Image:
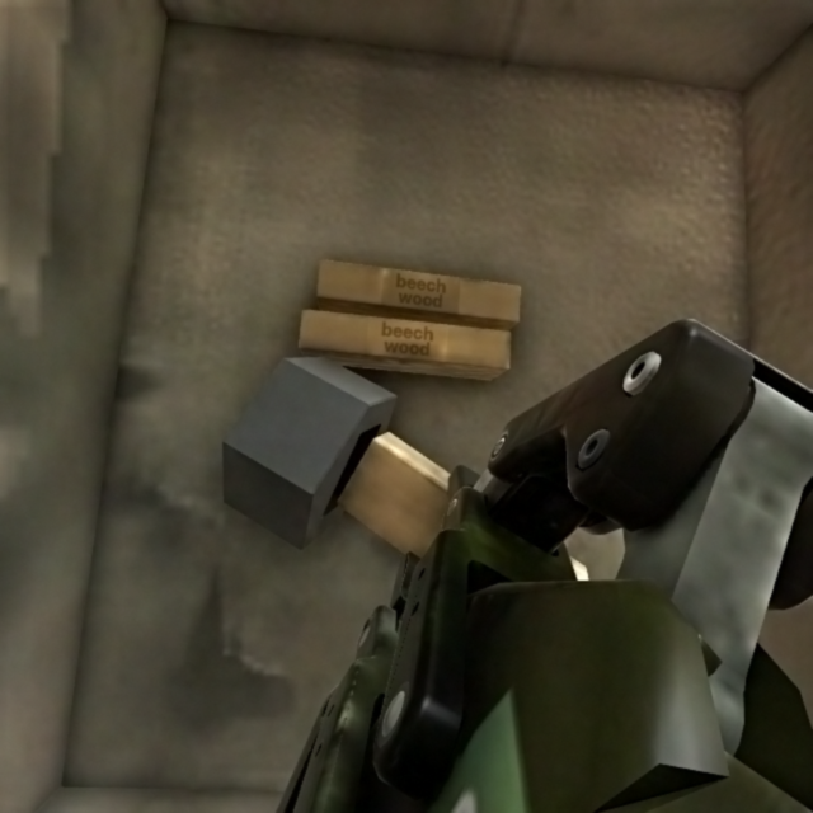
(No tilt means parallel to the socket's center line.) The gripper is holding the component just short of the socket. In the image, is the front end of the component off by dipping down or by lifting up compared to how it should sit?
up
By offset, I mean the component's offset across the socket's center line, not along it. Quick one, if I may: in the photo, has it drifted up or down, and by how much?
Up, 2 mm
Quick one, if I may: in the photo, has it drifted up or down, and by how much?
Up, 2 mm
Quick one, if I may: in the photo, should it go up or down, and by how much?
Down, 2 mm
